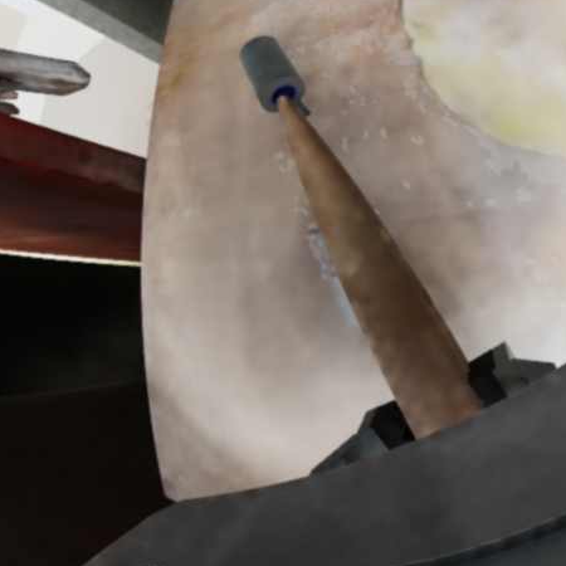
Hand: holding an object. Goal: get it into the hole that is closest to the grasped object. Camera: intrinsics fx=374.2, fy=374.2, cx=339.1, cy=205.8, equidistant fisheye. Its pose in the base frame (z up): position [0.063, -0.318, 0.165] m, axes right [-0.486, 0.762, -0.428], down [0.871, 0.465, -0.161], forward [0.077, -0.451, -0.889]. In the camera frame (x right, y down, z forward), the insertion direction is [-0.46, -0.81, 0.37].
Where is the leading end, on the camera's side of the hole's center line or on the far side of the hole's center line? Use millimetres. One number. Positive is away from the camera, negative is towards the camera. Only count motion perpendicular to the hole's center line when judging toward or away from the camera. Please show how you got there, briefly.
Leading end at x=281, y=98, hole at x=283, y=95
Gap along the axis ≈ 3.0 mm
Pushed straight in, it lands at x=279, y=94
Its miss has a component of 3.0 px towards the camera
Scale that way ≈ 1.31 px/mm
Offset = 3.0 / 1.31 = 2.3 mm
Final answer: -2.3

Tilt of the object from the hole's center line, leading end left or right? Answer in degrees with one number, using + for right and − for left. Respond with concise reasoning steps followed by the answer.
Leading end at x=281, y=98
50 mm back along its center line: x=323, y=177
If it were straight, that would be at x=327, y=178
The difference has a component of 2.4 px left
At about 2.42 px/mm, that's 2.4 / 2.42 = 1.0 mm
Its back end leans asin(1.0 / 50) = 1° that way, so its leading end points right
Final answer: 1

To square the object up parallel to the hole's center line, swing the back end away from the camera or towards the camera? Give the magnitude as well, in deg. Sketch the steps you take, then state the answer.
Leading end at x=281, y=98
50 mm back along its center line: x=323, y=177
If it were straight, that would be at x=327, y=178
The difference has a component of 3.2 px towards the camera
At about 1.07 px/mm, that's 3.2 / 1.07 = 3.0 mm
Its back end leans asin(3.0 / 50) = 3° that way, so its leading end points away from the camera
Final answer: away, 3 degrees

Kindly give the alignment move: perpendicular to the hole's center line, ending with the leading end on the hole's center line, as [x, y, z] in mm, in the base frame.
[-0.8, 0.4, -2.6]

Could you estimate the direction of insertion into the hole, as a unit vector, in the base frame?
[-0.46, -0.89, 0.00]

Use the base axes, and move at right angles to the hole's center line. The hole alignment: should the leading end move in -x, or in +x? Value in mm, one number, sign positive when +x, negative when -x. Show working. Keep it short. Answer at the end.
Move right ≈ 1.6 mm, along [-0.85, 0.44, -0.28]
Move away from the camera ≈ 2.3 mm, along [0.25, -0.13, -0.96]
x: 1.6 × -0.85 + 2.3 × 0.25 = -0.8 mm
Final answer: -0.8

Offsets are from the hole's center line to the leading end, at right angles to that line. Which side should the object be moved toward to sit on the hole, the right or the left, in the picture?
right

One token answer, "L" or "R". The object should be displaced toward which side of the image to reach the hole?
R
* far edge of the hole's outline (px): x=287, y=102
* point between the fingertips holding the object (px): x=445, y=392
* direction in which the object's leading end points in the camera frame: [-0.43, -0.80, 0.42]
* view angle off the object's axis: 46 degrees
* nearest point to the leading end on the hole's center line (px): x=286, y=99
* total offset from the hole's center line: 2.8 mm
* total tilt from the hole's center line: 4 degrees
